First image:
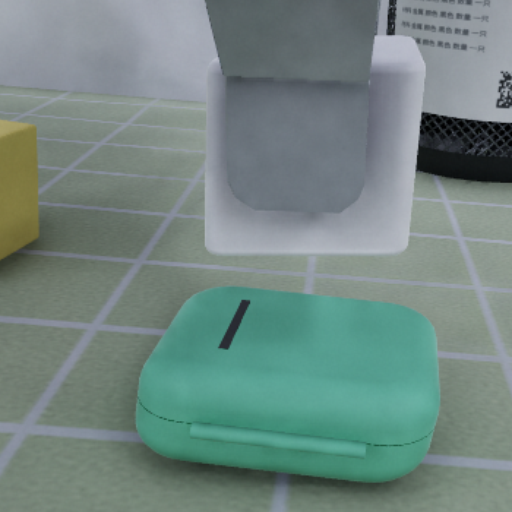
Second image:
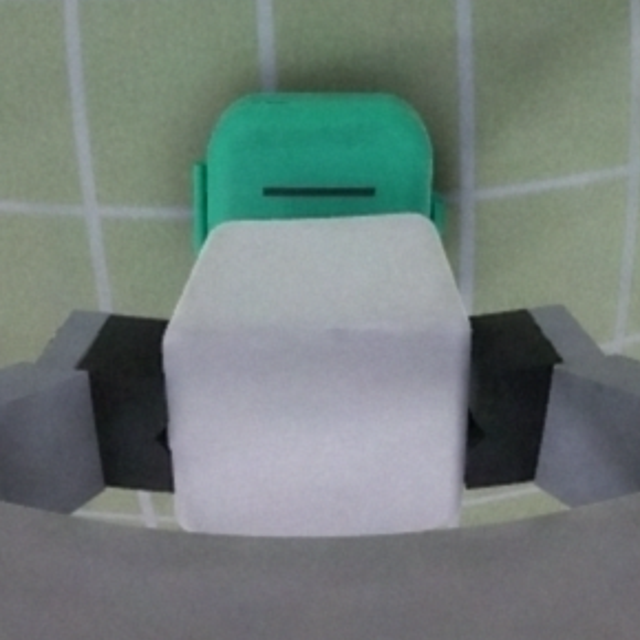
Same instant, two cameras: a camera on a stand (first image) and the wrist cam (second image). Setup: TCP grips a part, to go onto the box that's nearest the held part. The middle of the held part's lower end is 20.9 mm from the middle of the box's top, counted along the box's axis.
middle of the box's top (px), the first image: (303, 329)
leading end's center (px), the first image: (311, 222)
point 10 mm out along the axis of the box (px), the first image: (306, 279)
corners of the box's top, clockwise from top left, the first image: (202, 277), (426, 301), (432, 396), (148, 364)
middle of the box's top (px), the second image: (318, 256)
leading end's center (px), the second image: (322, 315)
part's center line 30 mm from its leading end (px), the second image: (330, 424)
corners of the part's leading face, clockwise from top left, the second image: (204, 217), (434, 208), (431, 395), (217, 404)
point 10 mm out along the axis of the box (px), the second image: (321, 282)
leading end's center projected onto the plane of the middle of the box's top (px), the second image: (316, 257)
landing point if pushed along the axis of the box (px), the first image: (303, 330)

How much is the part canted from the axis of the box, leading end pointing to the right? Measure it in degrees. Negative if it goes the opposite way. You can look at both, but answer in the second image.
1

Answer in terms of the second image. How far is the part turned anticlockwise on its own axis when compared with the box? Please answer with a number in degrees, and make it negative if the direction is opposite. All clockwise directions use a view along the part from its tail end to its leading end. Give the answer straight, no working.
2

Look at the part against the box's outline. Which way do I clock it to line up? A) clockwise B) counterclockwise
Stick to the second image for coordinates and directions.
A

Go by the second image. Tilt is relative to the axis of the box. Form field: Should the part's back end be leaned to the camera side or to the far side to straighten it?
The back end should be leaned 6° to the far side.

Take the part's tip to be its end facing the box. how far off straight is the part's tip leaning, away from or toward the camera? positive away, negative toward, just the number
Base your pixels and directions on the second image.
+6°

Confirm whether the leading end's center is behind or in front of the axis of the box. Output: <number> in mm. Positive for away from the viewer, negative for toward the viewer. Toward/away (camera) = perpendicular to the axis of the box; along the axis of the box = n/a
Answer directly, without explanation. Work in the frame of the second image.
0.1
